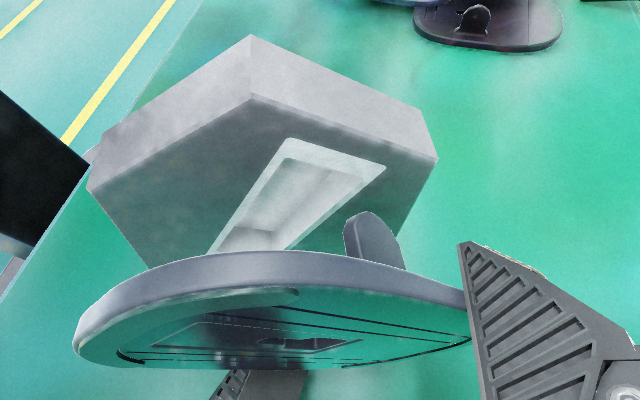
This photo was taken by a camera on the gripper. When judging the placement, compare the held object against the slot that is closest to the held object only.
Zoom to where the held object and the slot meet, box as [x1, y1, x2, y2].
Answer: [110, 20, 490, 400]
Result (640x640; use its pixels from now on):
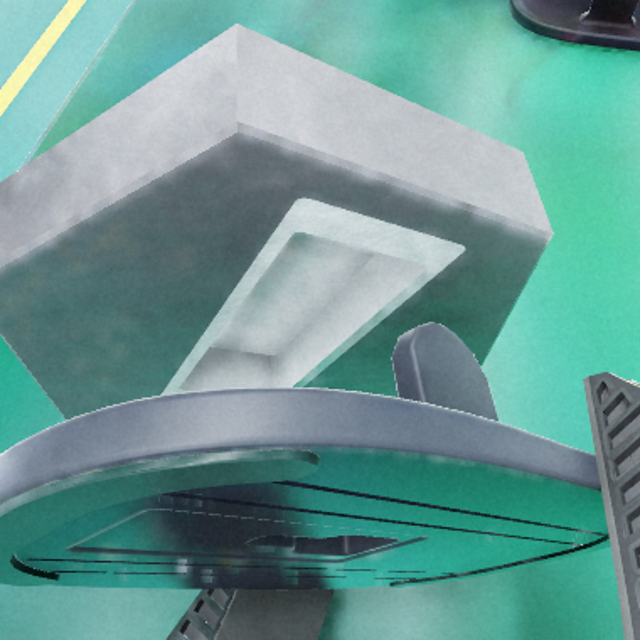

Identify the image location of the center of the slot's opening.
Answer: (284, 337)

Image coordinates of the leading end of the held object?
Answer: (318, 391)

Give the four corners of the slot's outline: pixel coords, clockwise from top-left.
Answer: (295, 230), (430, 266), (277, 399), (177, 389)

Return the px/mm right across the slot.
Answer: 4.6

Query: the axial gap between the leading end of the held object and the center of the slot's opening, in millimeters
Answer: 14.3

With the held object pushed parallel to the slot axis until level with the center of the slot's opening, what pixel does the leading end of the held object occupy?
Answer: (313, 329)

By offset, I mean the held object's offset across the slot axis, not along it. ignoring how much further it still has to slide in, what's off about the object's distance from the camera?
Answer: it's too close

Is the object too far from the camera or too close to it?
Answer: Too close to the camera, by 3.0 mm.

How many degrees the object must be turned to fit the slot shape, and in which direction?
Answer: 15° counterclockwise

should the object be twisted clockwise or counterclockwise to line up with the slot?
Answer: counterclockwise

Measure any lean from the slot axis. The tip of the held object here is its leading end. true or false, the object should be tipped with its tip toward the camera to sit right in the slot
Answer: true

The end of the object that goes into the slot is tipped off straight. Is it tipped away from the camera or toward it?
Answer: away

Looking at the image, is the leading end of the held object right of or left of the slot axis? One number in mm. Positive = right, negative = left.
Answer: +6.3

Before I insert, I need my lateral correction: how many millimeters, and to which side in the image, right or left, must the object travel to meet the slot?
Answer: 6.3 mm, left
